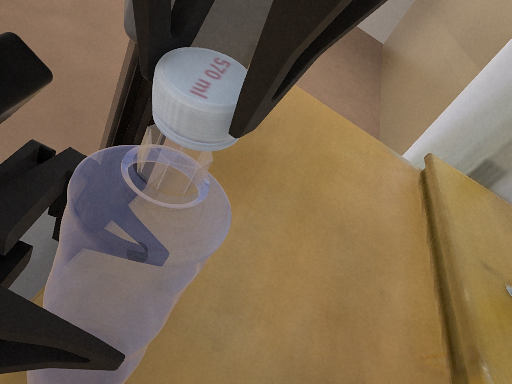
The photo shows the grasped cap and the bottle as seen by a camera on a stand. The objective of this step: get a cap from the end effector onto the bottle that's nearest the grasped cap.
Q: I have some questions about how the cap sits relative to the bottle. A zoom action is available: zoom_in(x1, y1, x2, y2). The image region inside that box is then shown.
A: zoom_in(110, 60, 310, 260)
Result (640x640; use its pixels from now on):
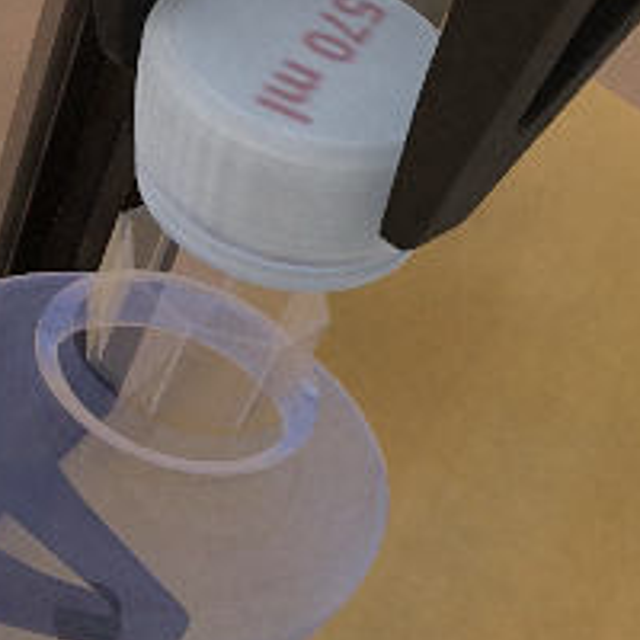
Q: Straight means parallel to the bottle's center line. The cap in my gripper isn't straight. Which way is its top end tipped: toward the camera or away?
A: Toward the camera.
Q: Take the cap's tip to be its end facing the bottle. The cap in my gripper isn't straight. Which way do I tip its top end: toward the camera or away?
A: Away from the camera.
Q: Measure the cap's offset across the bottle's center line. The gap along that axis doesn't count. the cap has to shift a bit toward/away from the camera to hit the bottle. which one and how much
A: away, 4.3 mm
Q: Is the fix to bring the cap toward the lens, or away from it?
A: Away from the lens, 4.3 mm.
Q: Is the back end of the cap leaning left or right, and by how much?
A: Left, 9°
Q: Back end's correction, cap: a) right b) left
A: a
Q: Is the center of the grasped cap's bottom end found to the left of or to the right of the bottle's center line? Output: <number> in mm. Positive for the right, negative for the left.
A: +2.1
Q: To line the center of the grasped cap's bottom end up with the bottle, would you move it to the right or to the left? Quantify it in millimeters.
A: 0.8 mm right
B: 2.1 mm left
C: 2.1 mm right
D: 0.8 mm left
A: B
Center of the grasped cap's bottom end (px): (284,188)
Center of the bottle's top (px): (227,267)
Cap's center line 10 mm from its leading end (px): (301,117)
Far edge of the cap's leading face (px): (317,106)
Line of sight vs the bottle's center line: 54 degrees
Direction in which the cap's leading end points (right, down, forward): [-0.29, 0.60, 0.75]
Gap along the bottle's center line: 16.2 mm
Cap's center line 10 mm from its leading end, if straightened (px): (319,114)
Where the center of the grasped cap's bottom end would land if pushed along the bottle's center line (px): (234,294)
